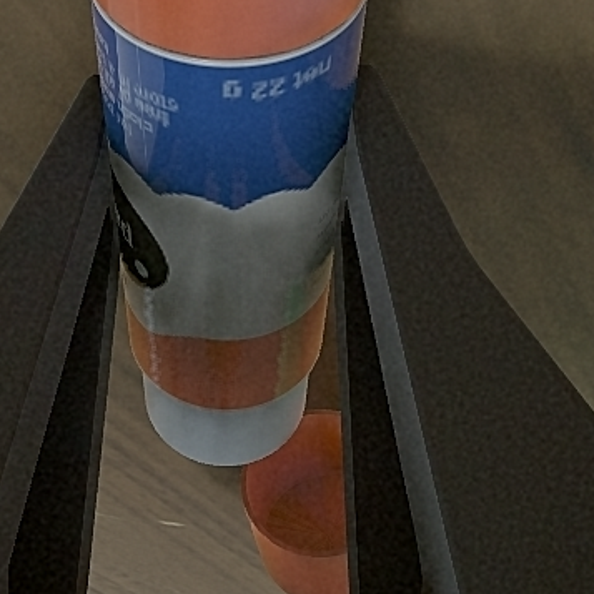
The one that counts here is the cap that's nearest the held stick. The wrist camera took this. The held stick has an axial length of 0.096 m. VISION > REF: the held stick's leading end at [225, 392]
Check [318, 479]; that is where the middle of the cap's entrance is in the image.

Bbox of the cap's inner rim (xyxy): [245, 413, 393, 551]
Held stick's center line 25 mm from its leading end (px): [226, 296]
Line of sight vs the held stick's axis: 30°
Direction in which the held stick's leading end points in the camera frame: [0.01, 0.66, 0.75]
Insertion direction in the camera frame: [0.16, 0.65, 0.74]
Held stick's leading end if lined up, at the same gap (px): [303, 386]
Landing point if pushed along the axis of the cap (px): [250, 484]

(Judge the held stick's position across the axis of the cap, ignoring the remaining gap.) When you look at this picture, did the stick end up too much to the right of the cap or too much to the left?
left

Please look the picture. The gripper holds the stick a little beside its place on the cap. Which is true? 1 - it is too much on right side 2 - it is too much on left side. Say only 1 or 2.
2

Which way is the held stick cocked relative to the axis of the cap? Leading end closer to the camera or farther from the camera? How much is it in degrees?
1° farther

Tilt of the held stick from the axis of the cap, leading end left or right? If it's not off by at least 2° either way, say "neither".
Left

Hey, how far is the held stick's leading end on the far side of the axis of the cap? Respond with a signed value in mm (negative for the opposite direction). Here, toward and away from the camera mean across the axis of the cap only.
1.9
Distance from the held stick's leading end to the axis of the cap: 11.8 mm
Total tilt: 8°
